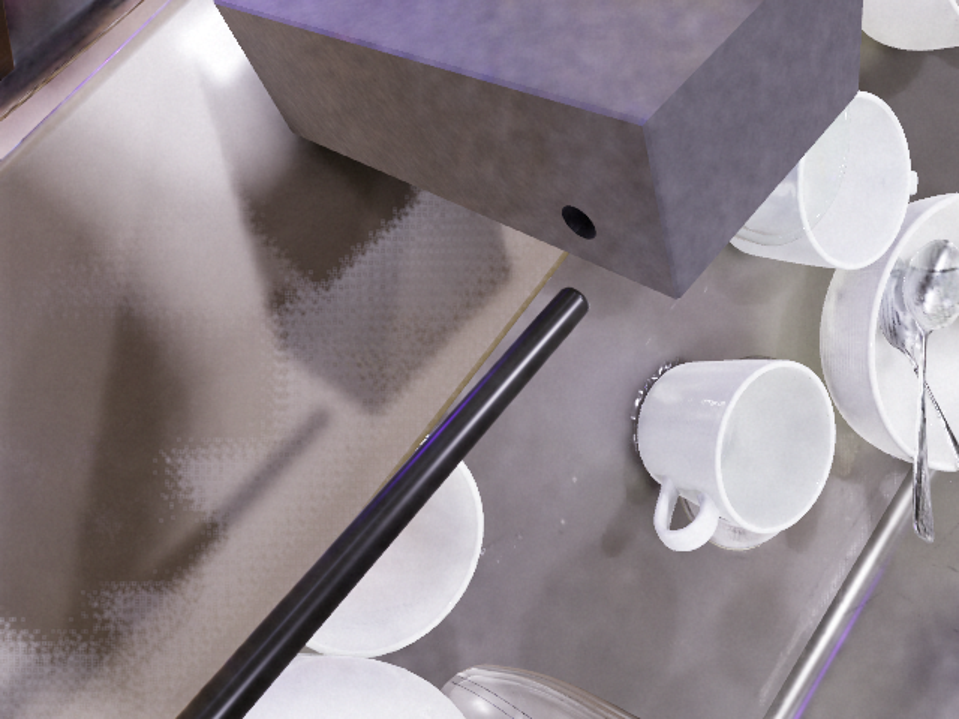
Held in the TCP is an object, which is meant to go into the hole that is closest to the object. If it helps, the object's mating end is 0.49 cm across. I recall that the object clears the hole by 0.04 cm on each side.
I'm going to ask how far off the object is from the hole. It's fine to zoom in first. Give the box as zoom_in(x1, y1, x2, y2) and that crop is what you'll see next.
zoom_in(410, 130, 760, 480)
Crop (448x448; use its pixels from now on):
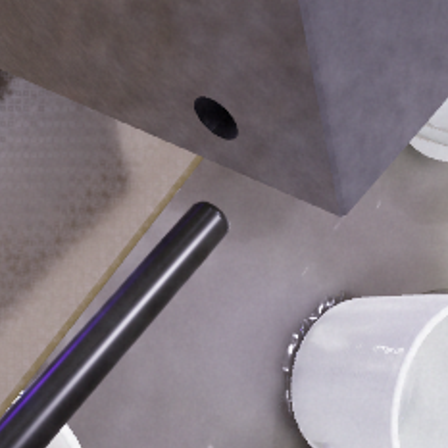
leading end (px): (215,212)
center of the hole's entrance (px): (215,118)
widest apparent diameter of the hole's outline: 55 px
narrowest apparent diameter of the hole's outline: 26 px
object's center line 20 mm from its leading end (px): (87,360)
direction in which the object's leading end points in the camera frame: [0.64, -0.72, 0.26]
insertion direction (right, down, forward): [0.66, -0.70, 0.28]
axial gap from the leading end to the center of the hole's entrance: 7.6 mm
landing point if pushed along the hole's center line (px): (262,162)
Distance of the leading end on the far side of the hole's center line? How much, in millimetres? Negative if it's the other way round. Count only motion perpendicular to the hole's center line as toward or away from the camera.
0.0
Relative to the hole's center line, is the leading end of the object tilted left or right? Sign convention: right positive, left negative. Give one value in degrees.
-1.4
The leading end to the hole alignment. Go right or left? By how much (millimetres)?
left, 6.5 mm
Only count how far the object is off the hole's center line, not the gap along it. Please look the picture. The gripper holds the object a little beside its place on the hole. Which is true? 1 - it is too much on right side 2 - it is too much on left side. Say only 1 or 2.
1
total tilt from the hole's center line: 1.6 degrees
